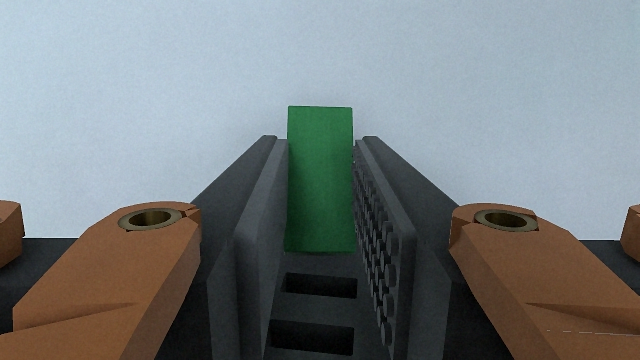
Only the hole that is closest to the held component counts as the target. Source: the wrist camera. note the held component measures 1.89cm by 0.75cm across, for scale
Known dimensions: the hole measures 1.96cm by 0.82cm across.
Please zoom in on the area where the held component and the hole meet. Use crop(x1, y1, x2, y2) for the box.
crop(140, 60, 440, 360)
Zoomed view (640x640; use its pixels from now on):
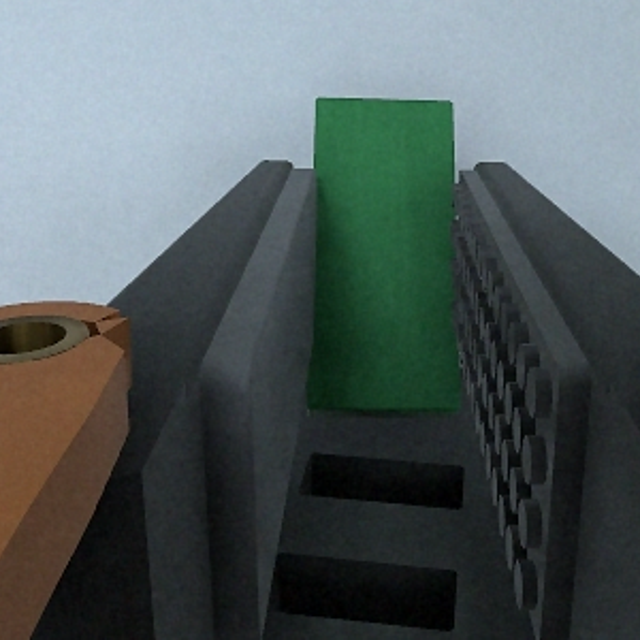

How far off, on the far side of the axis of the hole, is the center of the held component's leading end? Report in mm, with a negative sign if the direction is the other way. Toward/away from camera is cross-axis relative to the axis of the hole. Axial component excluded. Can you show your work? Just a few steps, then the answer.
Leading end at (382, 414), hole at (383, 480)
Gap along the axis ≈ 5.5 mm
Pushed straight in, it lands at (382, 450)
Its miss has a component of 30.0 px away from the camera
Scale that way ≈ 5.05 px/mm
Offset = 30.0 / 5.05 = 5.9 mm
Answer: 5.9

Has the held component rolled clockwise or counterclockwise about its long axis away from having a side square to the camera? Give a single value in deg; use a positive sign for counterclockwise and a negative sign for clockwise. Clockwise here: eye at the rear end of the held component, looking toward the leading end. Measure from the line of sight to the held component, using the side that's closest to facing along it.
3

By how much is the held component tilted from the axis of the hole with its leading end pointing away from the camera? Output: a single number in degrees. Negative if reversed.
-42

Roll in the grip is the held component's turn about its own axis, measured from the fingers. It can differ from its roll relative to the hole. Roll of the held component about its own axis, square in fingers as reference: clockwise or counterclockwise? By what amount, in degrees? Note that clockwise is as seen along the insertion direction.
counterclockwise, 2°

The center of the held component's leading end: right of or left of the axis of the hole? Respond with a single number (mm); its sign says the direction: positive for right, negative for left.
-0.2

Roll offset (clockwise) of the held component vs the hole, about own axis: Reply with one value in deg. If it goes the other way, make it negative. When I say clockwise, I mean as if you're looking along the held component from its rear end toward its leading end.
-10

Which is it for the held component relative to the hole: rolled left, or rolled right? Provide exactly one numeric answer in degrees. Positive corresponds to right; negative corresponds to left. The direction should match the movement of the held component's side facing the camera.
10

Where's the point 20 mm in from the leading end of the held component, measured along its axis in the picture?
(382, 262)

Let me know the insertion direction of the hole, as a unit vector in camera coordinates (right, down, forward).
[-0.01, 0.91, 0.41]

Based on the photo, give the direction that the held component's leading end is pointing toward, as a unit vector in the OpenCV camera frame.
[0.00, 0.95, -0.30]

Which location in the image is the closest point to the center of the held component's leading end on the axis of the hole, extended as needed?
(383, 443)
